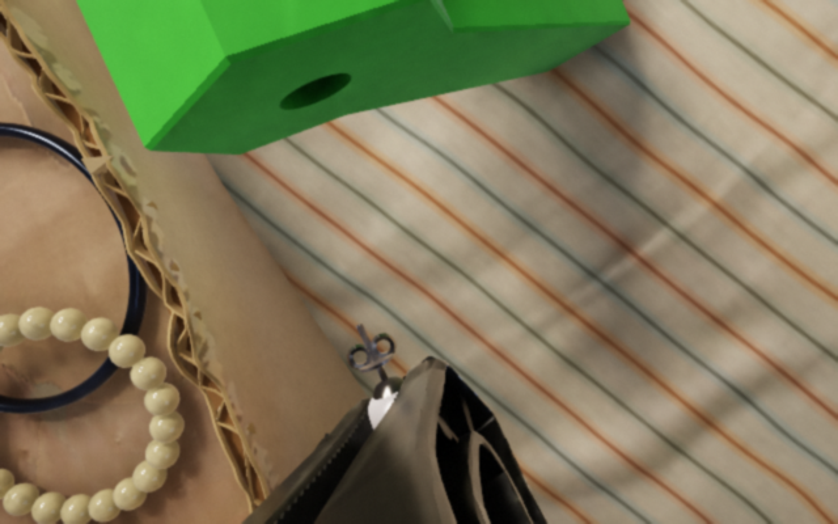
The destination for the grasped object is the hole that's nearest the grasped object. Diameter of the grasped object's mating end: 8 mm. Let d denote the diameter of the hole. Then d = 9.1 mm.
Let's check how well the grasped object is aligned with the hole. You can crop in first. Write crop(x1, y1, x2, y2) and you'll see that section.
crop(110, 0, 600, 490)
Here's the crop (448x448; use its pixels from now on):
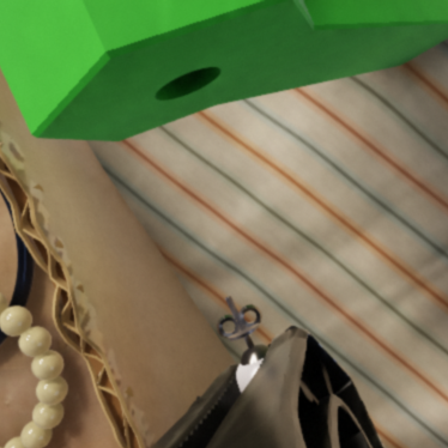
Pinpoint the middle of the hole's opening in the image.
(188, 84)
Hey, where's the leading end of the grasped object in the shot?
(227, 296)
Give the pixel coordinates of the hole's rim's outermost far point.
(190, 93)
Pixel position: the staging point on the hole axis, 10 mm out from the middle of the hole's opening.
(220, 157)
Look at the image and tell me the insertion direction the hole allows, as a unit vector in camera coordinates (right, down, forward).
[-0.40, -0.91, -0.06]
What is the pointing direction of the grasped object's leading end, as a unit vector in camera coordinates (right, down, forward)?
[-0.41, -0.90, -0.13]
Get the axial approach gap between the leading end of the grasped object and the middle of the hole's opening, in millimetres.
27 mm
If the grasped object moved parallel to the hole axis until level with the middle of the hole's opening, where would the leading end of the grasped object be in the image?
(144, 111)
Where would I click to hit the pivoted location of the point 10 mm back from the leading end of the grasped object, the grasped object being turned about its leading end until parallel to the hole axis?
(257, 362)
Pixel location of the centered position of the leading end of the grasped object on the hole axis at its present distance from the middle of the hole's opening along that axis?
(274, 278)
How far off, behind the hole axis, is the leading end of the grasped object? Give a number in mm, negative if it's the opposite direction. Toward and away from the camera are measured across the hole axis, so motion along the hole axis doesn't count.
4
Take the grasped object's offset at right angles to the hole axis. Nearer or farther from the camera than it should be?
farther
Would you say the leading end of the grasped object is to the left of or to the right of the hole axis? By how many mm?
Left, 7 mm
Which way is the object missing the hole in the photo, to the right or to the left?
It's missing it to the left.
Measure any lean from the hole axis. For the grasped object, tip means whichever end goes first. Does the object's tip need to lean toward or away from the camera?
It needs to lean away from the camera.
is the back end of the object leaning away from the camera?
yes
